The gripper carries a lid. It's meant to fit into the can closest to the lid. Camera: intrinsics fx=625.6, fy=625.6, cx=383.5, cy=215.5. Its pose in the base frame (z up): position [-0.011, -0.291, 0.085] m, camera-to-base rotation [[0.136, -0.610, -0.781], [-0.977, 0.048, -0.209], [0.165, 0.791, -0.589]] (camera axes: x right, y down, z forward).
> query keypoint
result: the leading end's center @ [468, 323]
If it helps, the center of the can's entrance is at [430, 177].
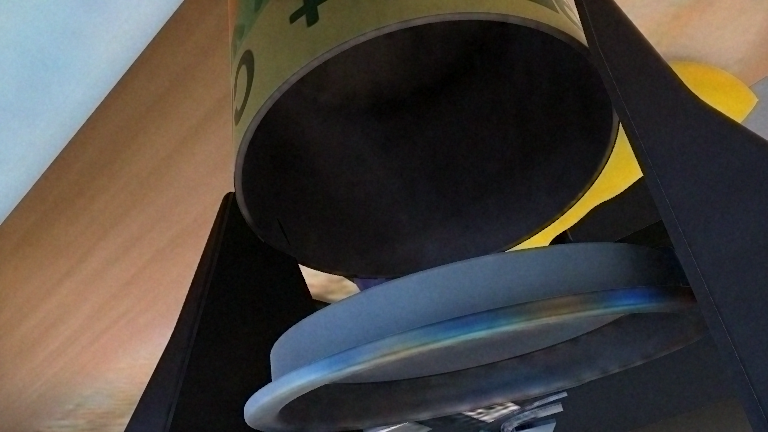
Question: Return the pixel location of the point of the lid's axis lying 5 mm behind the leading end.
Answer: [476, 356]

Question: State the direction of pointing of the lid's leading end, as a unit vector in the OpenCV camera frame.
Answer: [-0.19, -0.89, 0.41]

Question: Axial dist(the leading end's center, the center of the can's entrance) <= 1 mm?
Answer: no

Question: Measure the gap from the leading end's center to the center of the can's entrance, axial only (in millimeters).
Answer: 26.1 mm

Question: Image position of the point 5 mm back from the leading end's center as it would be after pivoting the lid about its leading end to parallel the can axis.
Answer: [476, 354]

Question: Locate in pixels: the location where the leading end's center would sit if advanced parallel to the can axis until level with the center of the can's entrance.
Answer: [431, 189]

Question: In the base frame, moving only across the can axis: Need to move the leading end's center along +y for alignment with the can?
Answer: yes

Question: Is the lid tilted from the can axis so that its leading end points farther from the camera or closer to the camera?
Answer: closer

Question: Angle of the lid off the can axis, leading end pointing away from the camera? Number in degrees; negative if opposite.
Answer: -12

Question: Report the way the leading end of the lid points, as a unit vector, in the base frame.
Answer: [0.19, 0.05, -0.98]

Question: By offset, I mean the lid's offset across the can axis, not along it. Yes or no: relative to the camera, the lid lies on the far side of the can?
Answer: Yes

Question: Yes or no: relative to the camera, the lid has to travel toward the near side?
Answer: Yes

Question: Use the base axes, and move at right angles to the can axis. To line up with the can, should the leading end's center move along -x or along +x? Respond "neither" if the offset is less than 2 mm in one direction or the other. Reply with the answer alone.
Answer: +x

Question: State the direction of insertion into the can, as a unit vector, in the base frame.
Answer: [0.00, 0.00, -1.00]
